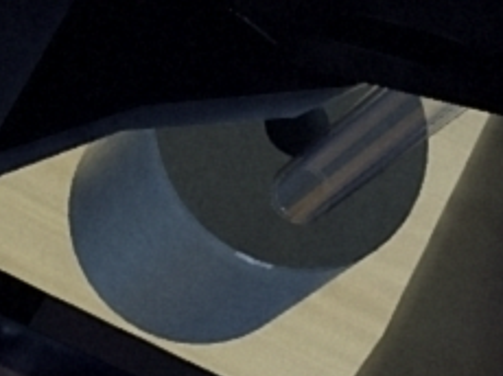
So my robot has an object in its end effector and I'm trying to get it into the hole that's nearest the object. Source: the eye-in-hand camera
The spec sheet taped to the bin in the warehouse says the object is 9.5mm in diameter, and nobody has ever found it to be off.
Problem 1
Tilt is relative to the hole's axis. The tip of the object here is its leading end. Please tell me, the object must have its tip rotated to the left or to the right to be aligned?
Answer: To the left.

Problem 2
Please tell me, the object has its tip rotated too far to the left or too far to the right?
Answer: Too far to the right.

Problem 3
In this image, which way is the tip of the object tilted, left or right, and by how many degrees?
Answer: Right, 4 degrees

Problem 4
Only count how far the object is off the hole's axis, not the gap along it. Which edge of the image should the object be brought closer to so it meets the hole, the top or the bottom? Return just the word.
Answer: top

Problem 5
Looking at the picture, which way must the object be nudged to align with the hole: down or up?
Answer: Up

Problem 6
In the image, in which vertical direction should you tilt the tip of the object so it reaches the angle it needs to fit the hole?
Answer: Down

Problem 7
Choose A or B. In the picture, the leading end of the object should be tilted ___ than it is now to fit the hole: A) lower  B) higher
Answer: A

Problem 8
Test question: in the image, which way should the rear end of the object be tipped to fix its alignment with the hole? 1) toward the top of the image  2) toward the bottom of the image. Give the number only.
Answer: 1
